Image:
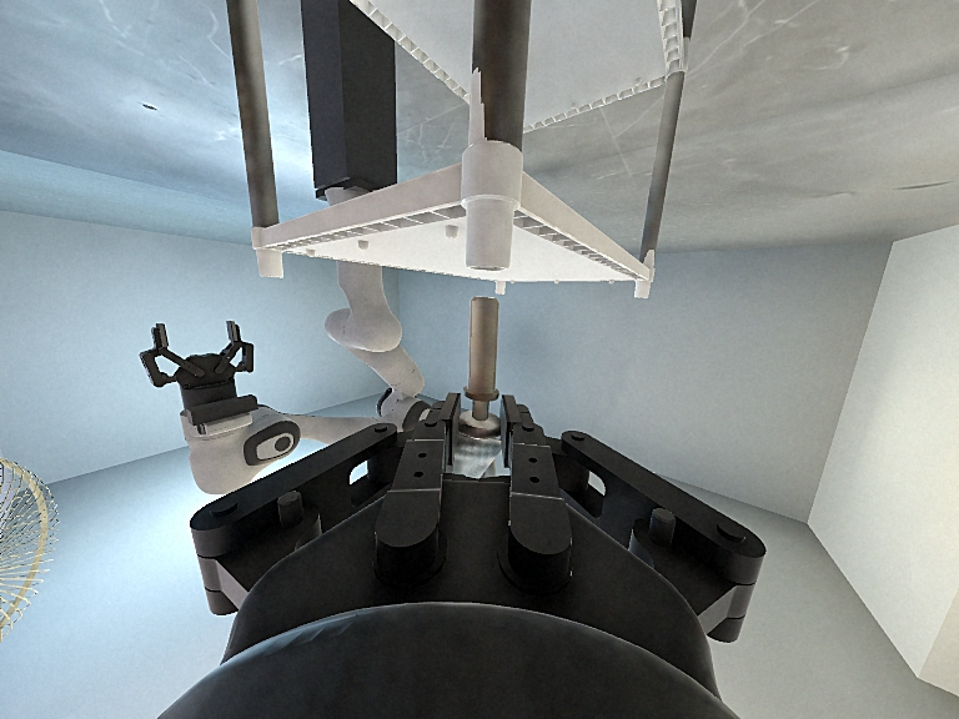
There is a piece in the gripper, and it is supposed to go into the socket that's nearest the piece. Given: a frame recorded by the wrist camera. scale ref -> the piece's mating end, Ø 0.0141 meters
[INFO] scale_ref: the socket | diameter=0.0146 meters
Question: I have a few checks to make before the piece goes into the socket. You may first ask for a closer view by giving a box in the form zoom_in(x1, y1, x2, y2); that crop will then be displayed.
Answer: zoom_in(400, 230, 570, 400)
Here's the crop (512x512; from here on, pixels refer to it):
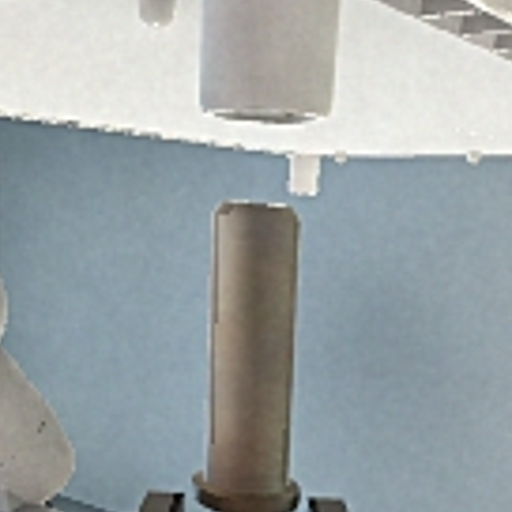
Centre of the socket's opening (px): (265, 117)
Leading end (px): (257, 200)
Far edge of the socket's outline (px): (265, 122)
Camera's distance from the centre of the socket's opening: 13.5 cm
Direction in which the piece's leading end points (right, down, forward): [0.07, -0.95, -0.31]
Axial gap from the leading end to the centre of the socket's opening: 1.2 cm
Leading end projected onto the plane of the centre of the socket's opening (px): (260, 117)
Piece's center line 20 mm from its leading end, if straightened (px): (251, 329)

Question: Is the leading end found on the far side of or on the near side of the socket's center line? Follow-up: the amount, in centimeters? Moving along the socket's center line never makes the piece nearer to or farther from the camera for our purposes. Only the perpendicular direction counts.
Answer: Hard to tell from this view: probably between 1.8 cm to the near side and 0.5 cm to the far side. A closer look or another angle would help.

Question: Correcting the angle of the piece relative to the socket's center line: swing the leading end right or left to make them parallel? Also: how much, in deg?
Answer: Left, 2°

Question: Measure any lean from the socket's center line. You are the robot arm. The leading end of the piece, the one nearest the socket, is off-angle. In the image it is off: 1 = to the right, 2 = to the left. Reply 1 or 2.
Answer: 1
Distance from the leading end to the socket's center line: 0.1 cm
